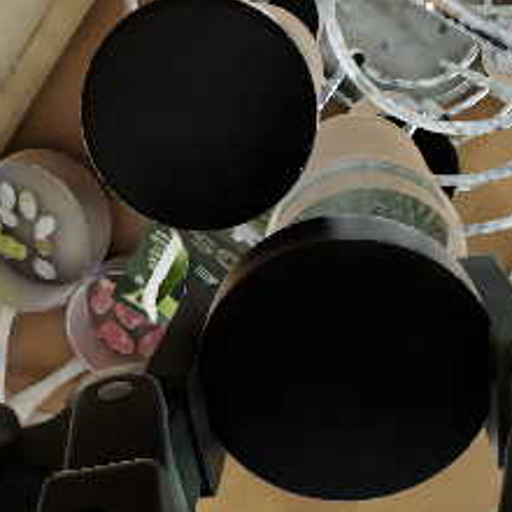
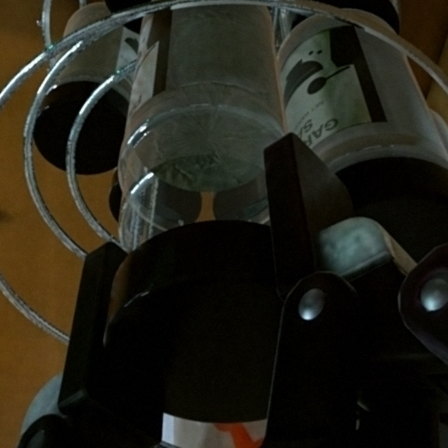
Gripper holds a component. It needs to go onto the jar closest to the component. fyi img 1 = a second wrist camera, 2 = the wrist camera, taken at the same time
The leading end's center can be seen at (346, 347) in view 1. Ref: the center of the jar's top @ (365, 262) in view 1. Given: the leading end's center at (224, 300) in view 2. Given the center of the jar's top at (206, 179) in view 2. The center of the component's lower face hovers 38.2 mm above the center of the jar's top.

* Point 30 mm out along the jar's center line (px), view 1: (371, 323)
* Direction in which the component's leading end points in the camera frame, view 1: [0.03, -0.24, 0.97]
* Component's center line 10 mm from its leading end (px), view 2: (225, 344)
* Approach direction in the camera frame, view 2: [-0.01, -0.53, 0.85]
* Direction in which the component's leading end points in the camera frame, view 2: [0.01, -0.54, 0.84]
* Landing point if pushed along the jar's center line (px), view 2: (221, 171)
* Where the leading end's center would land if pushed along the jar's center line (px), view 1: (344, 263)
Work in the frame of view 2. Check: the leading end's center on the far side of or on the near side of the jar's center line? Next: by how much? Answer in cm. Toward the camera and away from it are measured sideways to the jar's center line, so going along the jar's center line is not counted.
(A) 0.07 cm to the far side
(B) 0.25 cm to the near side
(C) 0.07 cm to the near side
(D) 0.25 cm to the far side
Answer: B
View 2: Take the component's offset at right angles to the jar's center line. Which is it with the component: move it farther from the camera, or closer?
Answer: Move it farther from the camera, 2.5 mm.
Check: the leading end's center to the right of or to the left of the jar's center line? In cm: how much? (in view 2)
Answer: Right, 0.36 cm
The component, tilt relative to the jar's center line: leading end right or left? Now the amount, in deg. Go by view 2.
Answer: Right, 1.0°
